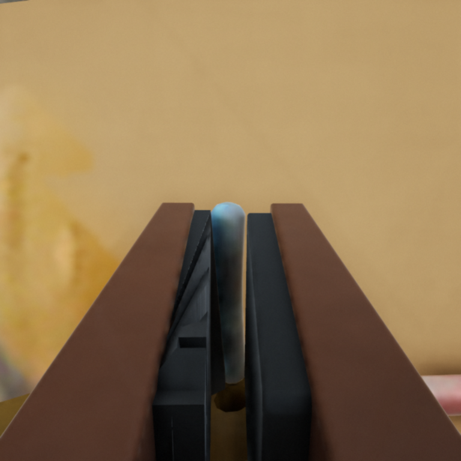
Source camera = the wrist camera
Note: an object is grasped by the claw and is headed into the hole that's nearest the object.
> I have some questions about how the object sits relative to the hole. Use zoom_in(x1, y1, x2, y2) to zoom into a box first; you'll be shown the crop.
zoom_in(120, 140, 390, 410)
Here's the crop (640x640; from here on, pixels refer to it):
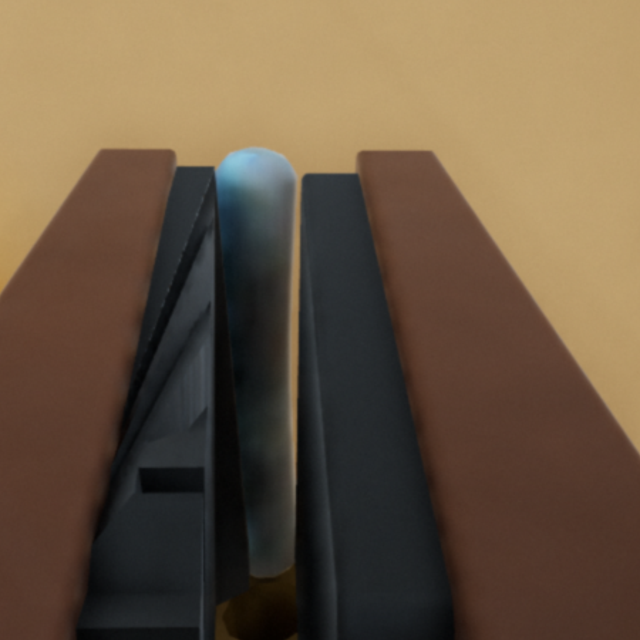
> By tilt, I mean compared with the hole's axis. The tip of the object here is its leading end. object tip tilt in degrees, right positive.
-6
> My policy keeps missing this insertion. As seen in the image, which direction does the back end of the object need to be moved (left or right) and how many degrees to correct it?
Left, 6 degrees
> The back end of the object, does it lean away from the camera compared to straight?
No
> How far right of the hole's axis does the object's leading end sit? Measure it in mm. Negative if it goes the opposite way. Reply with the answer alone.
0.4
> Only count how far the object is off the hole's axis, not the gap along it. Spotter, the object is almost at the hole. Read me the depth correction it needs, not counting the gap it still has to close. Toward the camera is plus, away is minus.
+2.8 mm
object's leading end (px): x=265, y=564
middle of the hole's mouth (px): x=267, y=612
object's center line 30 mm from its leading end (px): x=255, y=156
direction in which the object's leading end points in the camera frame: [0.02, 0.90, 0.44]
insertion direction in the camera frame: [0.13, 0.90, 0.42]
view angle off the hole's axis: 47°
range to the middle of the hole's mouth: 8.2 cm
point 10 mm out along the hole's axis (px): x=247, y=490
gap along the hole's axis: 1.5 mm
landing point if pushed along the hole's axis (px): x=268, y=581
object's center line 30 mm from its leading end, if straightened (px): x=199, y=156
